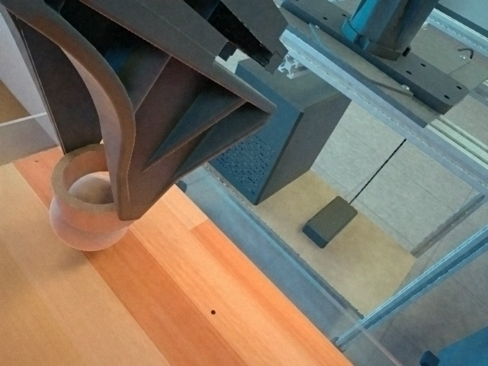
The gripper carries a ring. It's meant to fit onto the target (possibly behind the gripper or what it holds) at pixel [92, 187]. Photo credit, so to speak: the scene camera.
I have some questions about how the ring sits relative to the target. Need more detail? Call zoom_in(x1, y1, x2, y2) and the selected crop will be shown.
zoom_in(30, 130, 170, 270)
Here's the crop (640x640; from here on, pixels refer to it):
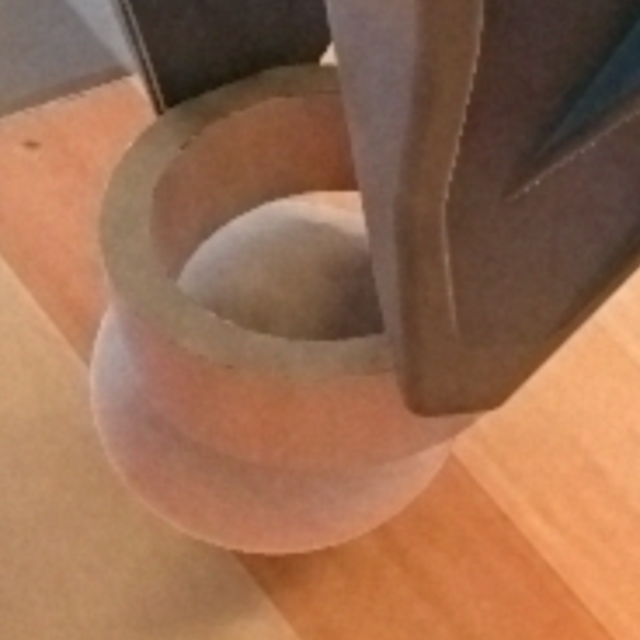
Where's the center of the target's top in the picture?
(288, 263)
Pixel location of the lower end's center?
(338, 305)
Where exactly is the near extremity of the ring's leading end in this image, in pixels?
(336, 471)
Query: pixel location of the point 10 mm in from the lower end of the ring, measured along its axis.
(334, 244)
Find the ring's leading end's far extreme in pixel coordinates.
(339, 160)
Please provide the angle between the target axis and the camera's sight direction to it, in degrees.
41
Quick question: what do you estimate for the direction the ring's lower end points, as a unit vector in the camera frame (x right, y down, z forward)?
[-0.24, 0.64, 0.73]
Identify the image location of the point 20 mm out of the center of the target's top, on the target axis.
(289, 133)
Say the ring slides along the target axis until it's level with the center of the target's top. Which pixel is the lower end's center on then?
(337, 323)
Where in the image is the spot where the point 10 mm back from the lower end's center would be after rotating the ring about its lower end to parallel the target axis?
(340, 242)
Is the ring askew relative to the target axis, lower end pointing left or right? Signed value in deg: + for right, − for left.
4
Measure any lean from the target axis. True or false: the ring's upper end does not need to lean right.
false
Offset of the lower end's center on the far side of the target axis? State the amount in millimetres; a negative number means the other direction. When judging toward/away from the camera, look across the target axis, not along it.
-8.3
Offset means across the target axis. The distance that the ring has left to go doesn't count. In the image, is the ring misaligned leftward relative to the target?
No
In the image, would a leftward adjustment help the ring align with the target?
Yes
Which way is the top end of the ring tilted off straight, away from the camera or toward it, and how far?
Toward the camera, 2 degrees
